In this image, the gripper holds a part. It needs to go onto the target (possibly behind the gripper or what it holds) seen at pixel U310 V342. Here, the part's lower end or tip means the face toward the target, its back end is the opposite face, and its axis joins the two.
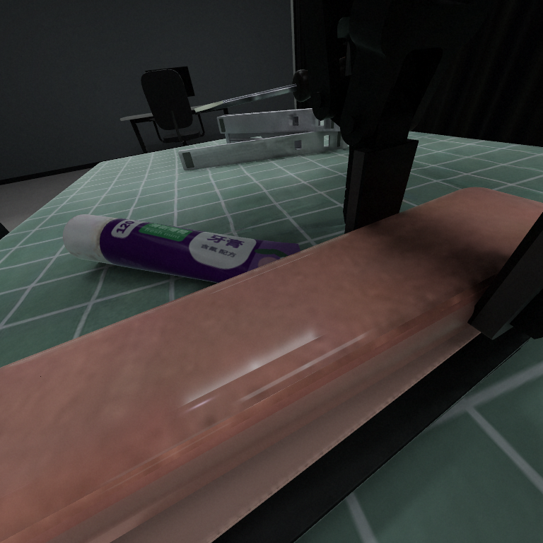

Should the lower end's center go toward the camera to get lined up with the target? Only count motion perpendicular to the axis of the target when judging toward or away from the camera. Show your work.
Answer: Lower end at (312, 326), target at (310, 342)
Gap along the axis ≈ 4.9 mm
Pushed straight on, it lands at (312, 335)
Its miss has a component of 7.1 px away from the camera
Scale that way ≈ 2.57 px/mm
Offset = 7.1 / 2.57 = 2.8 mm
=> Yes
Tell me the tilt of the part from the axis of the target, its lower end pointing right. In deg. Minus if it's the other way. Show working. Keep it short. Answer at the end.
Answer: Lower end at (312, 326)
10 mm back along its center line: (311, 306)
If it were straight, that would be at (312, 306)
The difference has a component of 0.5 px left
At about 3.4 px/mm, that's 0.5 / 3.4 = 0.1 mm
Its back end leans asin(0.1 / 10) = 1° that way, so its lower end points right
=> 1
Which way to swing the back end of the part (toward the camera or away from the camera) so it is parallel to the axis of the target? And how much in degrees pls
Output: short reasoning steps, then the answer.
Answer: Lower end at (312, 326)
10 mm back along its center line: (311, 306)
If it were straight, that would be at (312, 306)
The difference has a component of 0.7 px toward the camera
At about 2.52 px/mm, that's 0.7 / 2.52 = 0.3 mm
Its back end leans asin(0.3 / 10) = 2° that way, so its lower end points away from the camera
=> Away, 2°
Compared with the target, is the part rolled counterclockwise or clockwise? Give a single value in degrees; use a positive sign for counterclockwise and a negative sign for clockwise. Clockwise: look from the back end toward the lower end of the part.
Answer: -4
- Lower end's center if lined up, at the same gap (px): (310, 334)
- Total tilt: 2°
